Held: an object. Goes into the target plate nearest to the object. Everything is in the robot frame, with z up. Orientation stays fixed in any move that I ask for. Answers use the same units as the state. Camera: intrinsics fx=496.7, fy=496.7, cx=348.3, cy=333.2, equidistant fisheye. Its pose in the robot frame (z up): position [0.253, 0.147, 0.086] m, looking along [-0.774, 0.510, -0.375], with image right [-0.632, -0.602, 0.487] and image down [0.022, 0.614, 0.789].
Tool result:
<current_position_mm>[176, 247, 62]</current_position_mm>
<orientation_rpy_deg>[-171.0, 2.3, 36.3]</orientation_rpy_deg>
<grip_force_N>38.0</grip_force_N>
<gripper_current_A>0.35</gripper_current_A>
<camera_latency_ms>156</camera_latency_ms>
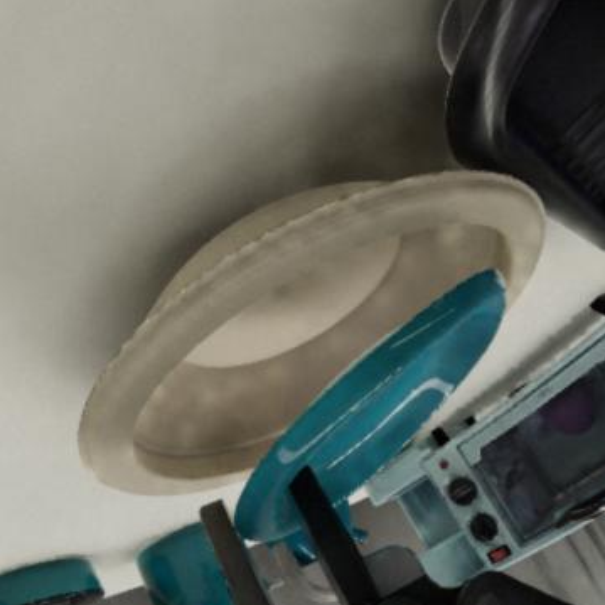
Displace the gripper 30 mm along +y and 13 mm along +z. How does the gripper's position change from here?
[0, 30, 13]

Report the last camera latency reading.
156 ms
